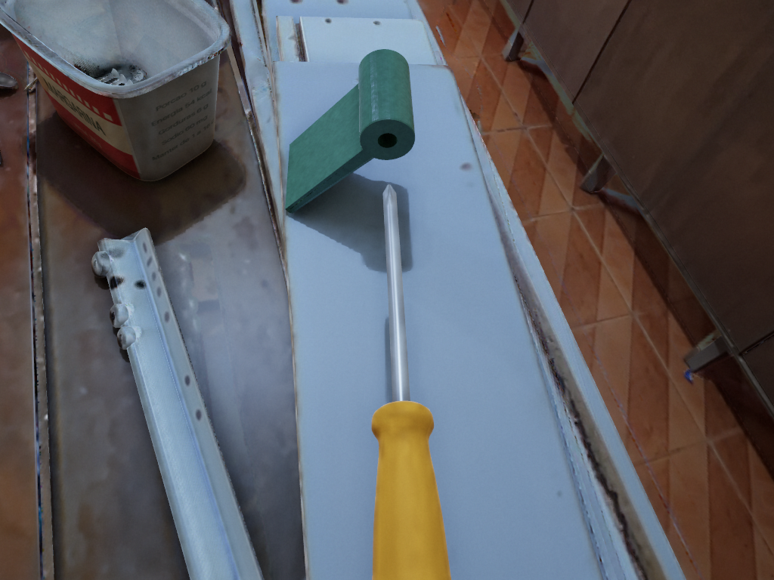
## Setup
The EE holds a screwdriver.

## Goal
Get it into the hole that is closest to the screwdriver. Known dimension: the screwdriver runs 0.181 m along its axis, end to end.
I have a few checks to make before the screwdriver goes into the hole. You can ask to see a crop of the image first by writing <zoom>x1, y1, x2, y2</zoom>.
<zoom>290, 100, 480, 290</zoom>
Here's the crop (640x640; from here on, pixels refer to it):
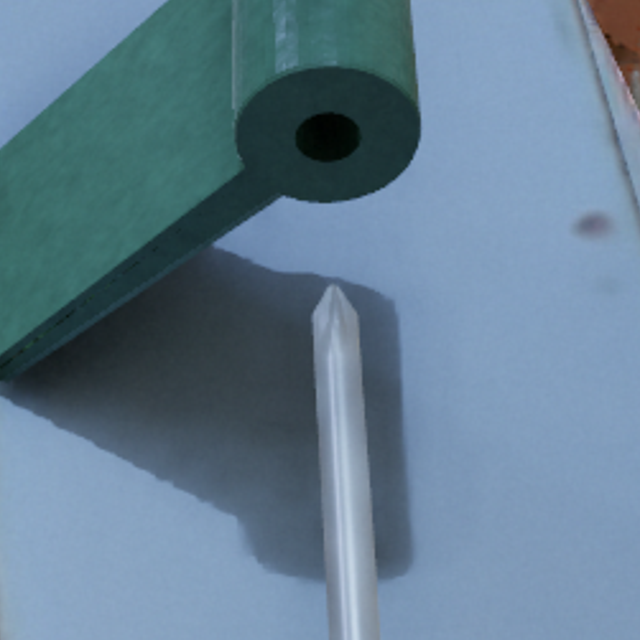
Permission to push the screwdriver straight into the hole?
Not yet. Tilt the screwdriver's back end 5.5° further from the camera, pivoting on its leading end. Shift the screwdriver 2 mm further from the camera. Then guide it straight in.
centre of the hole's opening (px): (327, 137)
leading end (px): (333, 285)
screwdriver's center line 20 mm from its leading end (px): (340, 421)
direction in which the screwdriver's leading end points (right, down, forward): [-0.04, -0.81, 0.59]
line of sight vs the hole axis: 44.4°
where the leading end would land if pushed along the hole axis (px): (325, 126)
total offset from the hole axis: 2 mm
